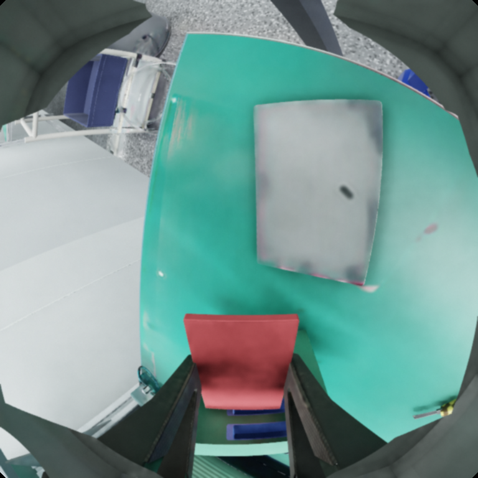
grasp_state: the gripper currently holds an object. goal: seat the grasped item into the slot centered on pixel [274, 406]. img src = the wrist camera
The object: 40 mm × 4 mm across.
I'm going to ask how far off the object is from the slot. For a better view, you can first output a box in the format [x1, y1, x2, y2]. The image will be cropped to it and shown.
[120, 250, 340, 470]
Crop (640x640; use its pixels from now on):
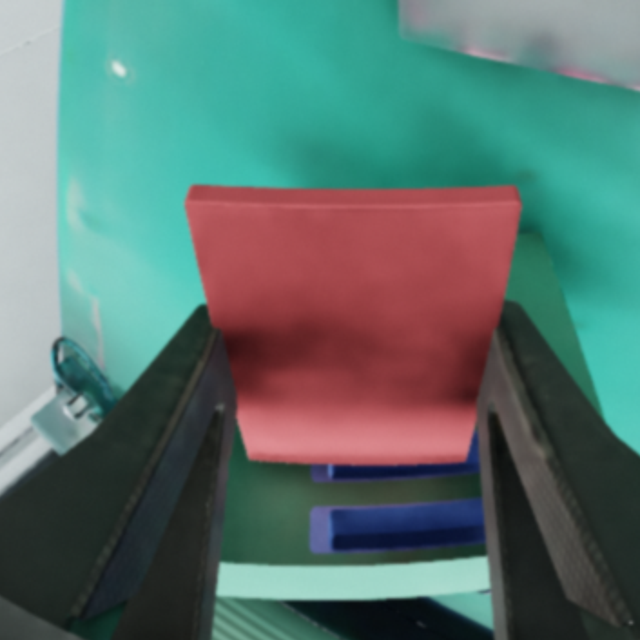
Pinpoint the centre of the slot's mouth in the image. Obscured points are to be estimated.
(448, 454)
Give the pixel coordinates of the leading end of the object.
(357, 457)
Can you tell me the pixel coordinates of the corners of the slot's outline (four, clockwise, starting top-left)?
(328, 441), (558, 422), (568, 457), (328, 479)
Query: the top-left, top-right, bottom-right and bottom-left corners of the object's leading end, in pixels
(250, 443), (464, 445), (466, 463), (248, 461)
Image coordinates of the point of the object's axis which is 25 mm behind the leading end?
(355, 391)
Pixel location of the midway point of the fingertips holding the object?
(357, 328)
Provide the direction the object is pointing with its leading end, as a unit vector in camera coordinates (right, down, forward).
[0.02, 0.93, 0.37]
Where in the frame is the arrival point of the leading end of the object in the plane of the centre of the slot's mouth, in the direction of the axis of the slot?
(357, 458)
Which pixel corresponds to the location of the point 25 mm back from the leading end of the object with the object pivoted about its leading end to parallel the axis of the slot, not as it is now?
(355, 390)
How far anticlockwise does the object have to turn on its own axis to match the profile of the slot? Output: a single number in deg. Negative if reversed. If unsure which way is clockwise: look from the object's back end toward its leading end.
3
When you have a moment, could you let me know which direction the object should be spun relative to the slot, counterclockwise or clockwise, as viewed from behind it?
Counterclockwise
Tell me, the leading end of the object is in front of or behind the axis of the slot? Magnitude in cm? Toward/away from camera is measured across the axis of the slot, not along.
in front, 0.21 cm
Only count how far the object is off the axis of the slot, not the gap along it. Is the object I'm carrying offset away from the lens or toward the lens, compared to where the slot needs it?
It's offset toward the lens.
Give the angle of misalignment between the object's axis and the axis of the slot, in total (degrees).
0 deg
